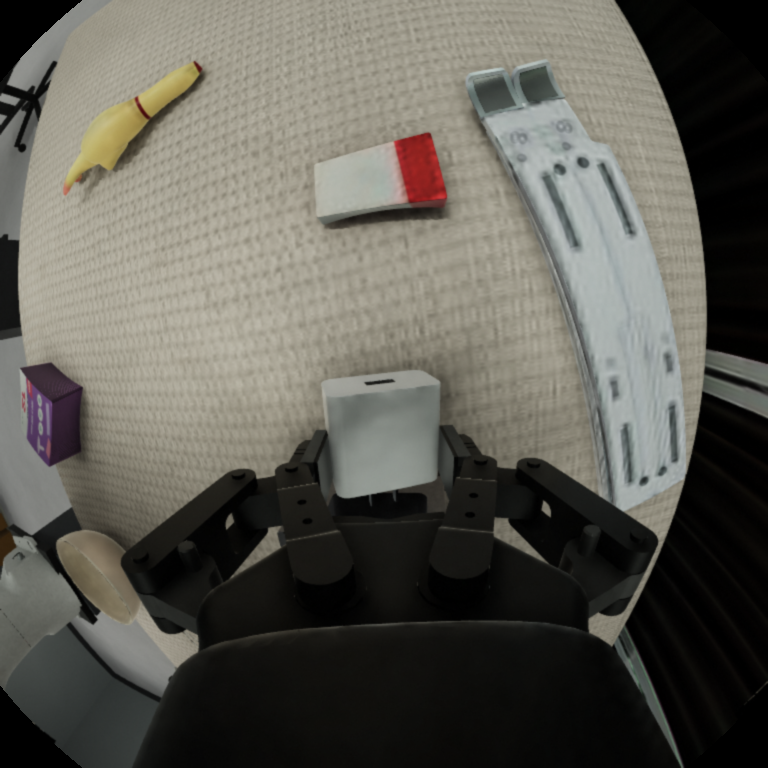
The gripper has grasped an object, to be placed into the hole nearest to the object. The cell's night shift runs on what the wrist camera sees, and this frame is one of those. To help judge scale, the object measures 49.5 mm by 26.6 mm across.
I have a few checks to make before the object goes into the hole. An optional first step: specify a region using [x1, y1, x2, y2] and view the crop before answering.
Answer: [250, 340, 500, 590]
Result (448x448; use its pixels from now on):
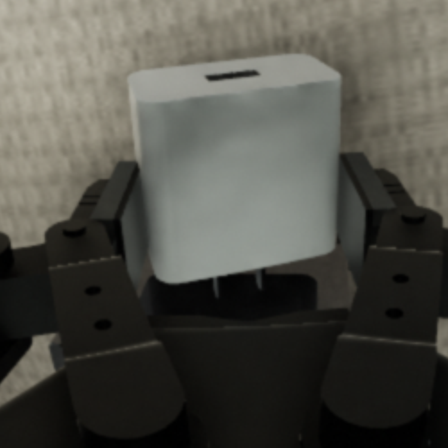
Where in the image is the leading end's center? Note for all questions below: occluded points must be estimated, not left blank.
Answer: [240, 292]
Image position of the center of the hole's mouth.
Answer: [227, 298]
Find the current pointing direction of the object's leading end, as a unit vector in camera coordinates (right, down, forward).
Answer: [0.03, 0.96, 0.29]
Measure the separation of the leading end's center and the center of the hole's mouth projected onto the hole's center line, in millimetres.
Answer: 1 mm
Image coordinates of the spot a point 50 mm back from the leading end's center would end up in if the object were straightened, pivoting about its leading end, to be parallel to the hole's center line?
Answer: [231, 127]
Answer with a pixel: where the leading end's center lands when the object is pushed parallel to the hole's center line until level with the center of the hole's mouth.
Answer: [240, 293]
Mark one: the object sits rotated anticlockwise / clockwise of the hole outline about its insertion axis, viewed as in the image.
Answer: anticlockwise
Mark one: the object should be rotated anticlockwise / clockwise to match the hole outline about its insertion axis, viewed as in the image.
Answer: clockwise
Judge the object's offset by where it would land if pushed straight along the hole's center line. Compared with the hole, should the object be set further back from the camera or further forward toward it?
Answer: Further forward
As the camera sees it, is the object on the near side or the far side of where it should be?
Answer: the far side
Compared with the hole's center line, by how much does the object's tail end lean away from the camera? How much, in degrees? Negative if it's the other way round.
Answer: -4
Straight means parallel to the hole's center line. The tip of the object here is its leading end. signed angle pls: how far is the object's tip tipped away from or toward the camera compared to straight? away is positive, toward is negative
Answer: +4°
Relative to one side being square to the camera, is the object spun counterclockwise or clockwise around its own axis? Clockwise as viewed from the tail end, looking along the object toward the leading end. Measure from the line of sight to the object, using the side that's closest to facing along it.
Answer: counterclockwise
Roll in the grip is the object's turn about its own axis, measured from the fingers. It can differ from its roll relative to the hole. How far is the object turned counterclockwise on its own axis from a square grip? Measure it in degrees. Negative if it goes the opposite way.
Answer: +15
